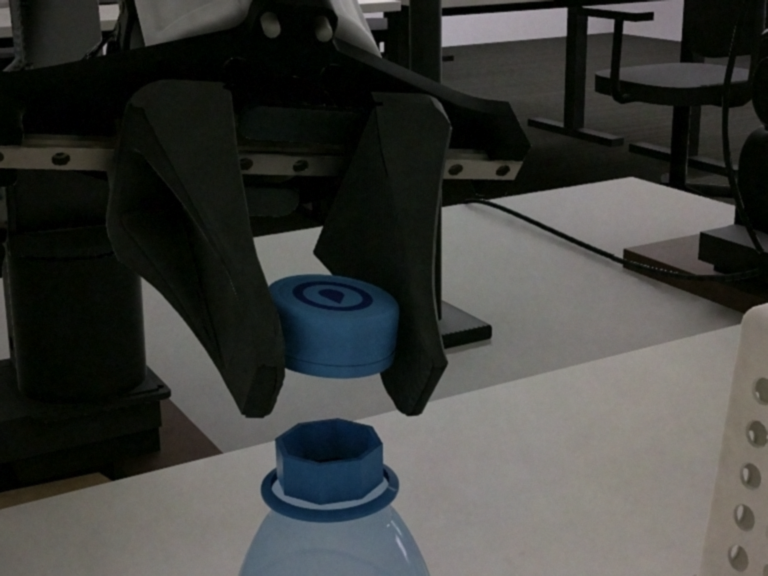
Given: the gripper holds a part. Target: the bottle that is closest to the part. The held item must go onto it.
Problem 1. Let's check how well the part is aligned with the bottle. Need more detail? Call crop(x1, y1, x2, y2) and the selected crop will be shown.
crop(170, 280, 410, 520)
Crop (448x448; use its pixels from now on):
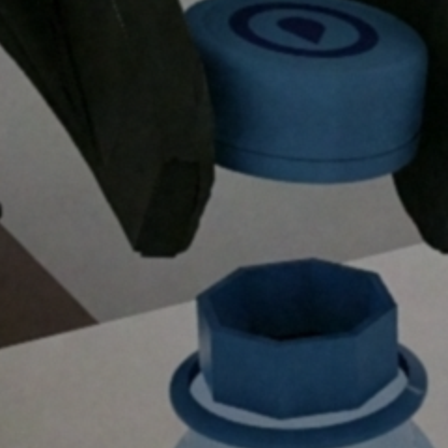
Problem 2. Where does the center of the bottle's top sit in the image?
(296, 300)
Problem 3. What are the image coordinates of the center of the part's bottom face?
(290, 130)
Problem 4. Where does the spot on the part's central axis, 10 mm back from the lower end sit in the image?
(300, 54)
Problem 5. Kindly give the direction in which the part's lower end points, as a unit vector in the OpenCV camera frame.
[-0.13, 0.93, 0.33]
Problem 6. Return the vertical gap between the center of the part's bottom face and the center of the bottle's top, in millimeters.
23
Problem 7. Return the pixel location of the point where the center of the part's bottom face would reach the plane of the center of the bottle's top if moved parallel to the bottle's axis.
(296, 299)
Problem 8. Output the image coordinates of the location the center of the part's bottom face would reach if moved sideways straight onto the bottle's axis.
(291, 131)
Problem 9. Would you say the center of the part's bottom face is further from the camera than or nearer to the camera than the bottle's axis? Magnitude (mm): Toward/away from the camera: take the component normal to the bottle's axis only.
0 mm
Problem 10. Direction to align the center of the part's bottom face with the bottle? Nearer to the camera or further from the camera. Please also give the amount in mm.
0 mm
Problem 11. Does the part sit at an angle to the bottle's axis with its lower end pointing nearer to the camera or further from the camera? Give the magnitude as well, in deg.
2° further
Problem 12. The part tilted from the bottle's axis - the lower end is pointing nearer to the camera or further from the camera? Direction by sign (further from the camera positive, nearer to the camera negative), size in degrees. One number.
2
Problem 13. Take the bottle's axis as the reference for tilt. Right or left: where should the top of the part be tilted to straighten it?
left
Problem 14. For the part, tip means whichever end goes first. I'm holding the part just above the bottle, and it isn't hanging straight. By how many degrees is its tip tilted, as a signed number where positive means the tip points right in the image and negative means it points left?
-8°
